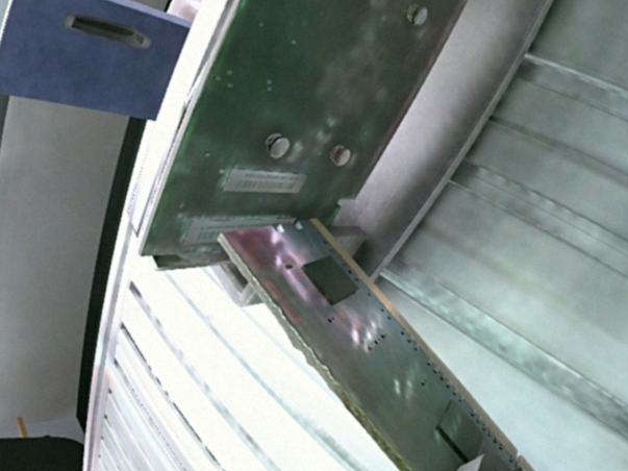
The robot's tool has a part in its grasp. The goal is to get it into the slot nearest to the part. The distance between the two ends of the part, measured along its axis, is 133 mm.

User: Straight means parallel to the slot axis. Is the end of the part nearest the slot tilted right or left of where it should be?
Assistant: left
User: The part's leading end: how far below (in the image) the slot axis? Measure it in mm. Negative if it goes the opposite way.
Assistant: +1.9
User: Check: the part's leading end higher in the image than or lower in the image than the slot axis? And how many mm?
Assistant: Lower, 1.9 mm
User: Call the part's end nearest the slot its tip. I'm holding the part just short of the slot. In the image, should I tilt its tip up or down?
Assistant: Down
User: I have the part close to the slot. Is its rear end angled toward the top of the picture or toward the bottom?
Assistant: Bottom
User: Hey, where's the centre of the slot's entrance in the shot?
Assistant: [109, 30]
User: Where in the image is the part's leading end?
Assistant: [274, 226]
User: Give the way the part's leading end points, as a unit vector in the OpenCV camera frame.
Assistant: [-0.58, -0.69, 0.44]
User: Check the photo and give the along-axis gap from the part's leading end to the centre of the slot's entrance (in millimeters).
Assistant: 130.1 mm
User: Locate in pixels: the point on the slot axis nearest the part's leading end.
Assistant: [268, 223]
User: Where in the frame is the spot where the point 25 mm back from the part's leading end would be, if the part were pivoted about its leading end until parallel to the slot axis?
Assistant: [355, 321]
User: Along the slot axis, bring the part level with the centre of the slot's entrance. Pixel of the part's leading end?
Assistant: [113, 33]
